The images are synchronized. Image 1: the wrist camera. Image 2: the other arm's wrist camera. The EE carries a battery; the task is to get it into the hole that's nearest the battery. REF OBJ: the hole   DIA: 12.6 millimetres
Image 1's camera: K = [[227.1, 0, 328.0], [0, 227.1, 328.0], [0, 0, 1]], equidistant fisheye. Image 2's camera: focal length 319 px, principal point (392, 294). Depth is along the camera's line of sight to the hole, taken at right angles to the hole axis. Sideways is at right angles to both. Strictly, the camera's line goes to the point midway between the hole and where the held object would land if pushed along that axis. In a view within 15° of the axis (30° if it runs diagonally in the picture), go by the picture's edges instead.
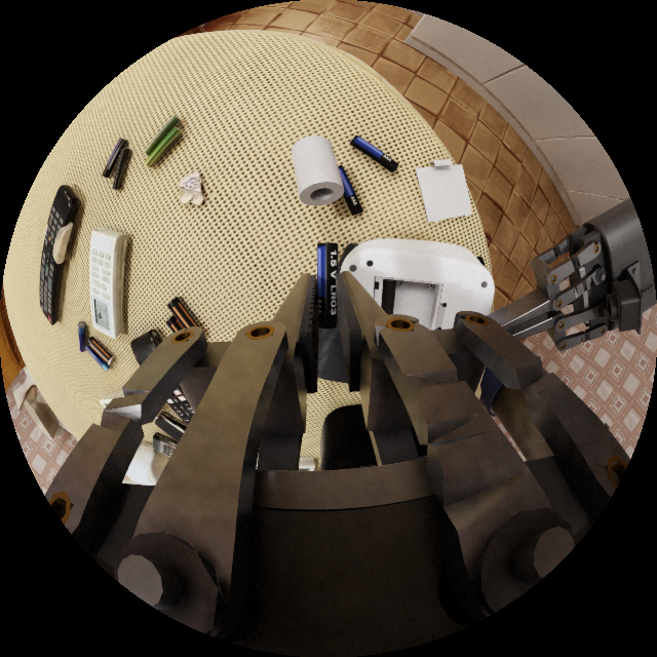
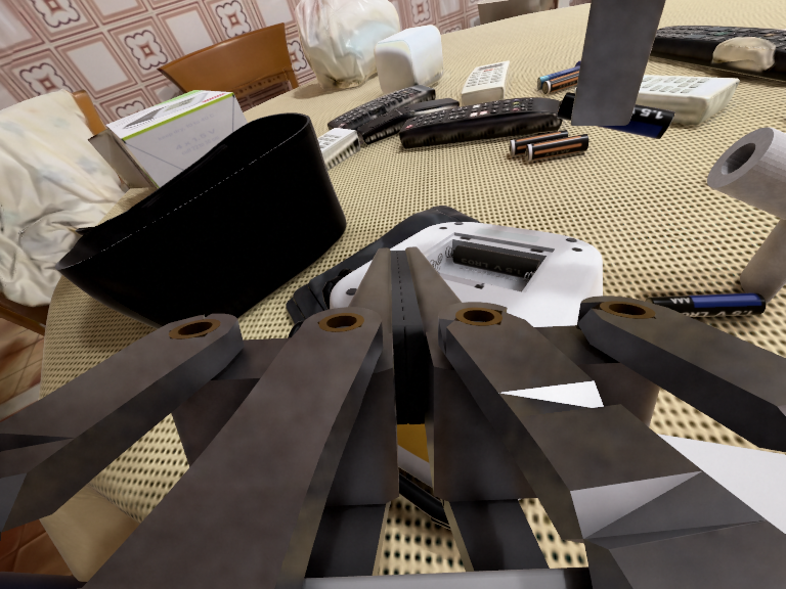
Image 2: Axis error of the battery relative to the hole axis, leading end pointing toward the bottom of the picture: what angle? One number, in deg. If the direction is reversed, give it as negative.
-11
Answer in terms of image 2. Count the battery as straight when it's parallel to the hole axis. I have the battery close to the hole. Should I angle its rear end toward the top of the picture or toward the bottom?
Top
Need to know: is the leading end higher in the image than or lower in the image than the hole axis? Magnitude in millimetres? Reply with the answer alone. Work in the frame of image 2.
higher, 1.0 mm
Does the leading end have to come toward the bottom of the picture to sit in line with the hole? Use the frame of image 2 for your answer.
yes
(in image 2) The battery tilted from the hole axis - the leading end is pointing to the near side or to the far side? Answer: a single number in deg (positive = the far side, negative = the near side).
-14
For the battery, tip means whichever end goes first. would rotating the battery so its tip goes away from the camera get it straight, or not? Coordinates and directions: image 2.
yes
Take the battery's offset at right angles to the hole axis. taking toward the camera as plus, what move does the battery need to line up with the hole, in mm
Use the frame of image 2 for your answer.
+2.1 mm
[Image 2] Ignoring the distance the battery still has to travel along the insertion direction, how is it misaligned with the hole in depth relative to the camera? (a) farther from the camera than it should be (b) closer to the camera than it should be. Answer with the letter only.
a
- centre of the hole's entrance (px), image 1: (321, 194)
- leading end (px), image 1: (327, 243)
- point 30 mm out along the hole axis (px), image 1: (332, 243)
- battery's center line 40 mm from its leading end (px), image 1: (327, 320)
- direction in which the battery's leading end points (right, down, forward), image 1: [0.00, -0.97, -0.26]
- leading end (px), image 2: (668, 126)
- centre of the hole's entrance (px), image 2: (737, 158)
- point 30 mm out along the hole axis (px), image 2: (666, 129)
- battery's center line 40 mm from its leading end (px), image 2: (569, 106)
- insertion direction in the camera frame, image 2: [0.89, 0.44, -0.07]
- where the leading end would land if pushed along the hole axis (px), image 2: (737, 155)
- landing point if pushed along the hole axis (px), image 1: (317, 194)
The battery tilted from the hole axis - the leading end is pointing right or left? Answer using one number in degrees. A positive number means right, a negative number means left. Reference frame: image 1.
11
